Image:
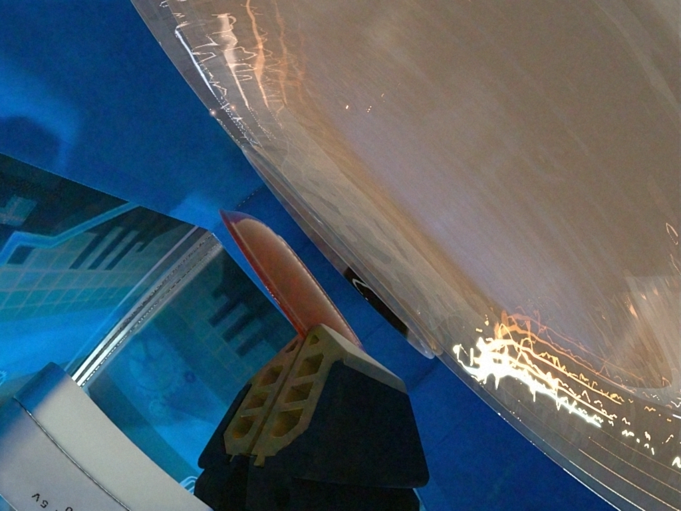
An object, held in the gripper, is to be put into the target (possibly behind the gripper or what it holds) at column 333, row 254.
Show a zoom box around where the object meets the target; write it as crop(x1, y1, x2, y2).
crop(170, 70, 540, 440)
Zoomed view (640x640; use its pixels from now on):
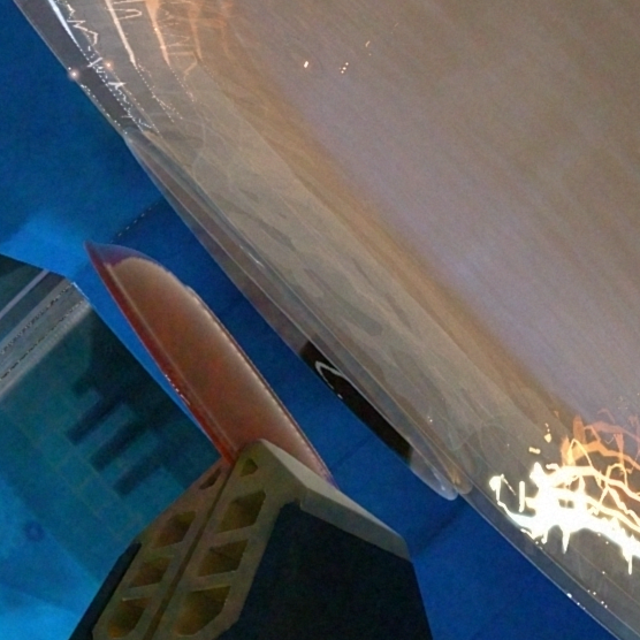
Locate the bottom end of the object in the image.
[260, 392]
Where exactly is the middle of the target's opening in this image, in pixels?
[282, 319]
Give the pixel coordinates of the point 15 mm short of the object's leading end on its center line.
[225, 418]
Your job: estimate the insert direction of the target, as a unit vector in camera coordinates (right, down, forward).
[0.74, -0.67, 0.08]
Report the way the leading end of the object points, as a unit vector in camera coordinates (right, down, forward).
[0.80, -0.58, 0.18]
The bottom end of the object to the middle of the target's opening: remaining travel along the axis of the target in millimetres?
21 mm
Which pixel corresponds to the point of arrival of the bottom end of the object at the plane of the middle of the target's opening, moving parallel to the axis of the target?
[306, 350]
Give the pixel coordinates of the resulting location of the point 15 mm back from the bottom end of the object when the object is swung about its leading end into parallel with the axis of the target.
[228, 421]
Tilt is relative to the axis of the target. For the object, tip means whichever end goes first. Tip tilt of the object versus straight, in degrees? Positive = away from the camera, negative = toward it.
+6.1°
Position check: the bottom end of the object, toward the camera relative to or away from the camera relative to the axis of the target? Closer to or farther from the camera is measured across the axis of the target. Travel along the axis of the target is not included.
Away
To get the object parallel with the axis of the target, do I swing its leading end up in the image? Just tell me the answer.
Yes
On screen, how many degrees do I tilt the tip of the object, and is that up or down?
5.9°, up
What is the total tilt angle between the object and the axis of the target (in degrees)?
8.5°
